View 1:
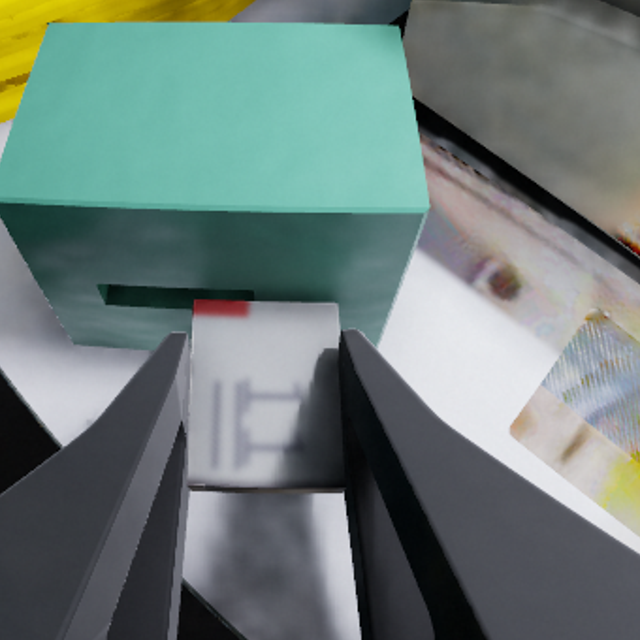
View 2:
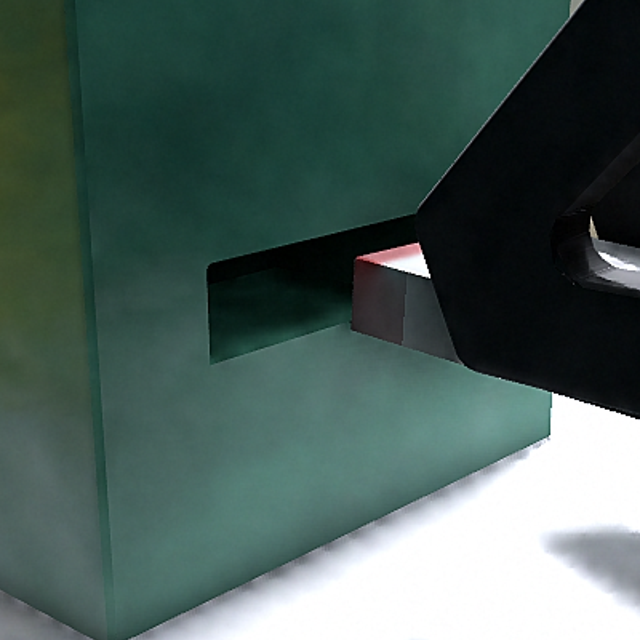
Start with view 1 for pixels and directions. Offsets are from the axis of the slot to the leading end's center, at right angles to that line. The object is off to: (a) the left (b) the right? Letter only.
b
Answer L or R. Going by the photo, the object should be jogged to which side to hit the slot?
L
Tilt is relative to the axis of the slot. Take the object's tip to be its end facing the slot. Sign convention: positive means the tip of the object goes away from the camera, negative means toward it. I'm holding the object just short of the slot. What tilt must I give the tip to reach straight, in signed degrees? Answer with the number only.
3
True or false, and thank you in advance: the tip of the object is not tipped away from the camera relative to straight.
True
